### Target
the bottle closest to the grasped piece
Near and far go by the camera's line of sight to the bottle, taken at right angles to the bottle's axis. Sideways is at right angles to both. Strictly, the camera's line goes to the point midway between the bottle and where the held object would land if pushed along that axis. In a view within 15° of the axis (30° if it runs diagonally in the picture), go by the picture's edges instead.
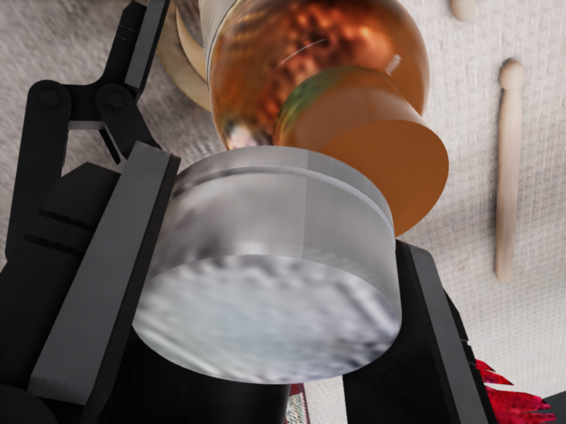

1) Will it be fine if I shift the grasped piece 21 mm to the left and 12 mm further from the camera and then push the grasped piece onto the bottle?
Not yet. That move goes the wrong way. Tilt the grasped piece's rear end 15° to the right, pivoting on its leading end. Move the grasped piece 21 mm to the right and 12 mm further from the camera. Then guide it straight on.
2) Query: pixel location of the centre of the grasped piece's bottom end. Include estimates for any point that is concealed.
x=273, y=235
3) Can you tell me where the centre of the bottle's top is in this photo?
x=372, y=192
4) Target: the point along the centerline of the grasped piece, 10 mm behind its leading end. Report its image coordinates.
x=271, y=284
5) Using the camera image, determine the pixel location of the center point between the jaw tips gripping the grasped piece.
x=271, y=256
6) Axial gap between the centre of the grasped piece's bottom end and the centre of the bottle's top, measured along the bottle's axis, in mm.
12 mm
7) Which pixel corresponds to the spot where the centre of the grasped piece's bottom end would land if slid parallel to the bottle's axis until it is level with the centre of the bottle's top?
x=261, y=192
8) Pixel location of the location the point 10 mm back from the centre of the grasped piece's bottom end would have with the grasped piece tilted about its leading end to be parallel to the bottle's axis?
x=286, y=278
